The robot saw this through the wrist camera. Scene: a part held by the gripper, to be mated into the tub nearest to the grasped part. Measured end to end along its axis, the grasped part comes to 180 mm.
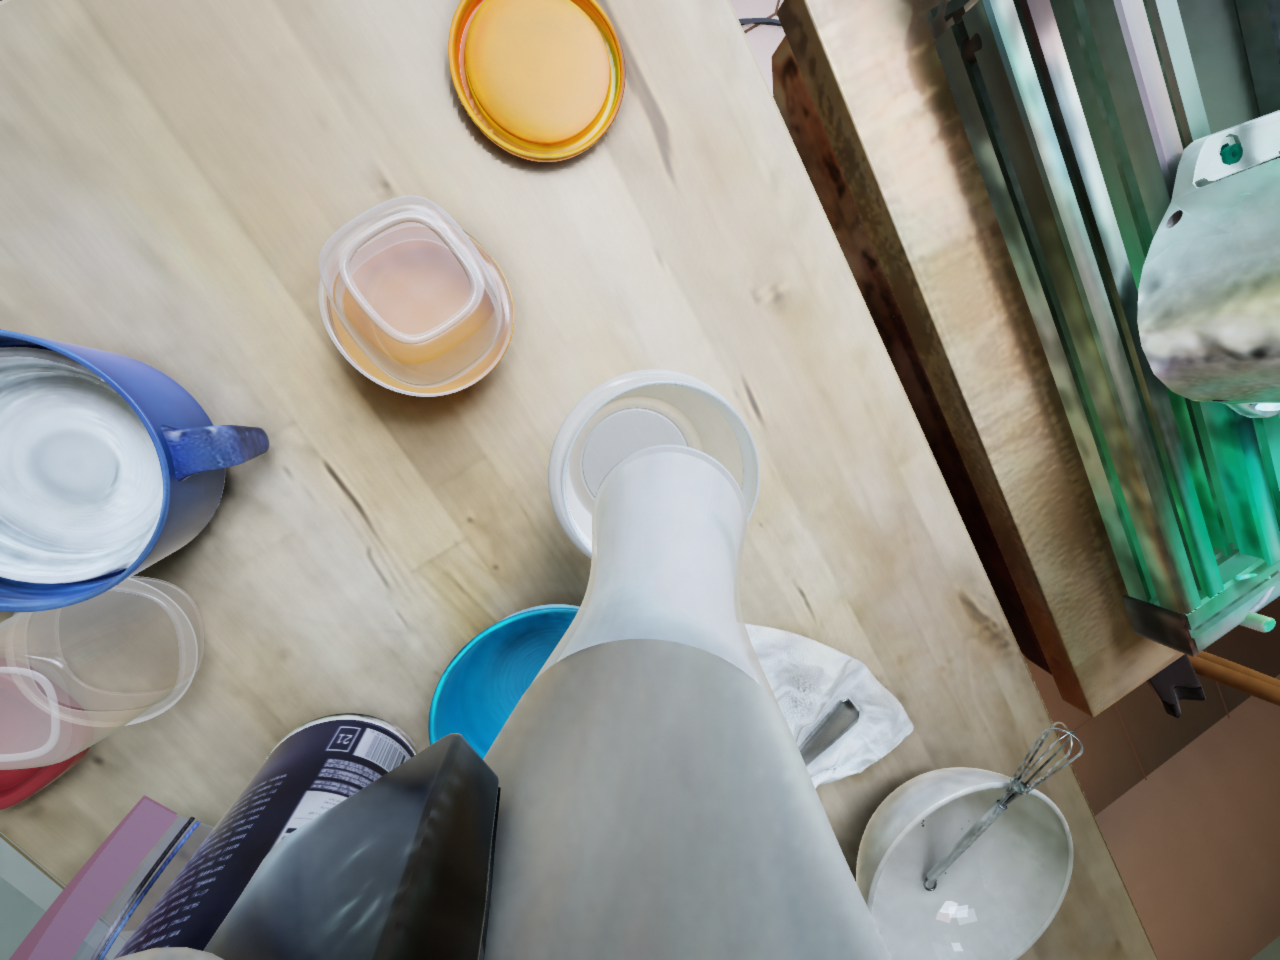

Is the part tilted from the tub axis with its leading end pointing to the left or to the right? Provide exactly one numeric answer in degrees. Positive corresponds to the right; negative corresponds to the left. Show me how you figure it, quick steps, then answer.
Leading end at (668, 519)
50 mm back along its center line: (664, 572)
If it were straight, that would be at (706, 558)
The difference has a component of 40.3 px to the left
At about 3.13 px/mm, that's 40.3 / 3.13 = 12.9 mm
Its rear end leans asin(12.9 / 50) = 15° that way, so its leading end points to the right
Final answer: 15

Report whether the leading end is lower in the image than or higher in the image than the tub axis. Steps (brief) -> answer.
Leading end at (668, 519), tub at (664, 483)
Gap along the axis ≈ 11.1 mm
Pushed straight in, it lands at (662, 513)
Its miss has a component of 30.2 px toward the bottom of the picture
Scale that way ≈ 2.31 px/mm
Offset = 30.2 / 2.31 = 13.1 mm
Final answer: lower

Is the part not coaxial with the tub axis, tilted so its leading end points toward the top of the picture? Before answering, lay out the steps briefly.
Leading end at (668, 519)
50 mm back along its center line: (664, 572)
If it were straight, that would be at (706, 558)
The difference has a component of 13.6 px toward the bottom of the picture
At about 3.09 px/mm, that's 13.6 / 3.09 = 4.4 mm
Its rear end leans asin(4.4 / 50) = 5° that way, so its leading end points toward the top of the picture
Final answer: yes

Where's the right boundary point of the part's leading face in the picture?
(746, 523)

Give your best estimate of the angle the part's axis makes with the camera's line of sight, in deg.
19°

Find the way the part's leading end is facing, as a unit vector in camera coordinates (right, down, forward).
[0.08, -0.25, 0.96]
